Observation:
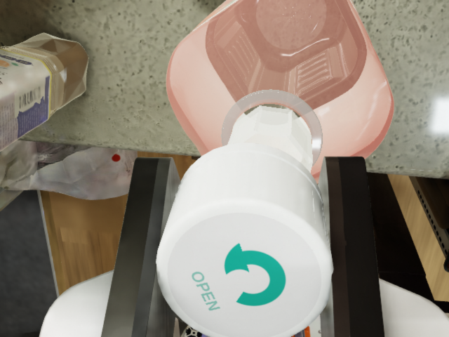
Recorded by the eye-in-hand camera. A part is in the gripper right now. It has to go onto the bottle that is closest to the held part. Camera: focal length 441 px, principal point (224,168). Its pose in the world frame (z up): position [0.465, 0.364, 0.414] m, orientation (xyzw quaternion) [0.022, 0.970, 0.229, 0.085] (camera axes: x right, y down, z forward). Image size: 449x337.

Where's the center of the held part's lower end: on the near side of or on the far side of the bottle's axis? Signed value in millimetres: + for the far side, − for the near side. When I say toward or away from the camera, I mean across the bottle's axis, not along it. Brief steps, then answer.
Leading end at (248,210), bottle at (266,171)
Gap along the axis ≈ 32.2 mm
Pushed straight on, it lands at (261,149)
Its miss has a component of 20.6 px to the near side
Scale that way ≈ 3.2 px/mm
Offset = 20.6 / 3.2 = 6.4 mm
=> -6.4
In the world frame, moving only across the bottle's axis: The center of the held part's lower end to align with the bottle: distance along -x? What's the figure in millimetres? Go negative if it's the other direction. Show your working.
Move right ≈ 2.7 mm, along [-0.98, 0.20, 0.00]
Move to the far side ≈ 6.4 mm, along [0.20, 0.98, 0.00]
x: 2.7 × -0.98 + 6.4 × 0.2 = -1.4 mm
=> 1.4
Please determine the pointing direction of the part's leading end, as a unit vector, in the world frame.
[0.07, 0.03, -1.00]
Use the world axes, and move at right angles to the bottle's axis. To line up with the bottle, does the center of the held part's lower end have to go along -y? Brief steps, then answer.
Move right ≈ 2.7 mm, along [-0.98, 0.20, 0.00]
Move to the far side ≈ 6.4 mm, along [0.20, 0.98, 0.00]
y: 2.7 × 0.2 + 6.4 × 0.98 = 6.8 mm
=> no
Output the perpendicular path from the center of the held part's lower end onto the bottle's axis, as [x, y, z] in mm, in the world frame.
[-1.3, 6.8, 0.0]
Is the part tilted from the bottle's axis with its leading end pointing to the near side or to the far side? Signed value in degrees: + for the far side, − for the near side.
2
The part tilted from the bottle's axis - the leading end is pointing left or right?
left
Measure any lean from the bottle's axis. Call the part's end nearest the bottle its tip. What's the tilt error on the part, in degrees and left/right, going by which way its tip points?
3° left
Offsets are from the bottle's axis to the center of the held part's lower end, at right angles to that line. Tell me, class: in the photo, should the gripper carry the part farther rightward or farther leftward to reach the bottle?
It should carry it farther rightward.
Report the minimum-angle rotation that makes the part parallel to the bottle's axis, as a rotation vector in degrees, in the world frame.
[-2, 4, 0]
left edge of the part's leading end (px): (175,199)
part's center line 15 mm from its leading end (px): (245,252)
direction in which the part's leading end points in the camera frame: [0.09, -0.42, 0.90]
